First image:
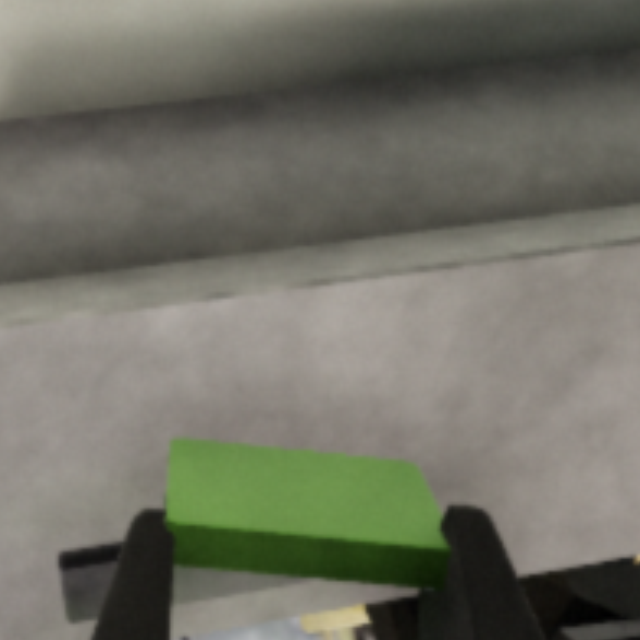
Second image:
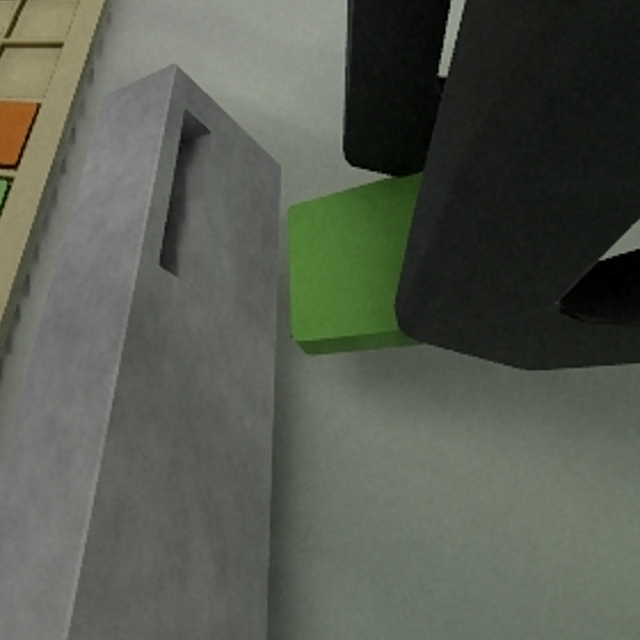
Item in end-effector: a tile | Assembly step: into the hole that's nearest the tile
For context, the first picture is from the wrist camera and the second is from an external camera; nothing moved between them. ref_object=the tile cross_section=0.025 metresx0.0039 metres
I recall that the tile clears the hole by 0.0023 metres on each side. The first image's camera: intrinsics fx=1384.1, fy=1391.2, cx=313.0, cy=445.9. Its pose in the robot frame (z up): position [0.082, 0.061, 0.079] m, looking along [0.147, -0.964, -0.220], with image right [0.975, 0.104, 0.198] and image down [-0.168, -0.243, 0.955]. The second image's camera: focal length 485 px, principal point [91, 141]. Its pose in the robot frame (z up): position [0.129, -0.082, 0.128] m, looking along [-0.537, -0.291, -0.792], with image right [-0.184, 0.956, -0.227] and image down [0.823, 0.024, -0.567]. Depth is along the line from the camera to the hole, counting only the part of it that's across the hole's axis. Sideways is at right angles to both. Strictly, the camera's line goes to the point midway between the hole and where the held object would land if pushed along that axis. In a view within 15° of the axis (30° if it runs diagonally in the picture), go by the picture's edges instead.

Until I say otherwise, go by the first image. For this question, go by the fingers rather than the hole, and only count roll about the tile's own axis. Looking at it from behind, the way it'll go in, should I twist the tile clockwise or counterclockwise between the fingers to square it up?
counterclockwise
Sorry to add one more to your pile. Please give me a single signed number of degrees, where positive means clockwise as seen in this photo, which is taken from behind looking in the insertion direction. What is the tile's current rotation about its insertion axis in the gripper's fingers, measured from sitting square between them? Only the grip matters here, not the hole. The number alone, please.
2.2
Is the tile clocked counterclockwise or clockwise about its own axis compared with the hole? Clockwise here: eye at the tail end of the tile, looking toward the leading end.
Clockwise
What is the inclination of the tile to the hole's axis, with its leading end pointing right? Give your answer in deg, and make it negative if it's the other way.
7.4
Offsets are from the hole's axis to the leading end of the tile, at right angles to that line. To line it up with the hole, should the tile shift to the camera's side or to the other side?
the other side
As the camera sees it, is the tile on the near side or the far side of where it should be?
the near side
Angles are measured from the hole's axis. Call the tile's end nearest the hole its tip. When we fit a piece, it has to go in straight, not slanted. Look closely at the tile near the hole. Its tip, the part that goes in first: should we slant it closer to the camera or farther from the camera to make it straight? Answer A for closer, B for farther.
A
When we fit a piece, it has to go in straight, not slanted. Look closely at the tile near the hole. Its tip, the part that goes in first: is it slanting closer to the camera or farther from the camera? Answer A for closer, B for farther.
B
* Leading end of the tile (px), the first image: [292, 466]
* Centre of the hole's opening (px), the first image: [196, 565]
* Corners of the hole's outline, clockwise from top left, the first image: [56, 552], [323, 508], [329, 578], [67, 624]
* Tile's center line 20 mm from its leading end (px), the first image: [307, 536]
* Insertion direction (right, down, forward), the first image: [-0.23, -0.30, 0.92]
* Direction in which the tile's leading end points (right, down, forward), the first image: [-0.08, -0.29, 0.95]
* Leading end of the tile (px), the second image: [294, 273]
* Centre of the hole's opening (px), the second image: [188, 190]
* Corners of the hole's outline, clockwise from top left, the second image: [184, 107], [212, 132], [193, 287], [158, 265]
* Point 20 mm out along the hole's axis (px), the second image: [306, 164]
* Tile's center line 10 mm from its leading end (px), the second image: [362, 259]
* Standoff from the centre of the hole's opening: 11.2 mm
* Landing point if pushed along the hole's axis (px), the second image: [230, 277]
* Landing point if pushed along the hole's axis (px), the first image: [269, 433]
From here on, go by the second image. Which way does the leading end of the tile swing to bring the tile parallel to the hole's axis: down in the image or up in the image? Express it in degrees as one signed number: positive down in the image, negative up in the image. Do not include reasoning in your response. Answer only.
-6.5
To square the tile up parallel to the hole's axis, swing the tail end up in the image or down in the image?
Down
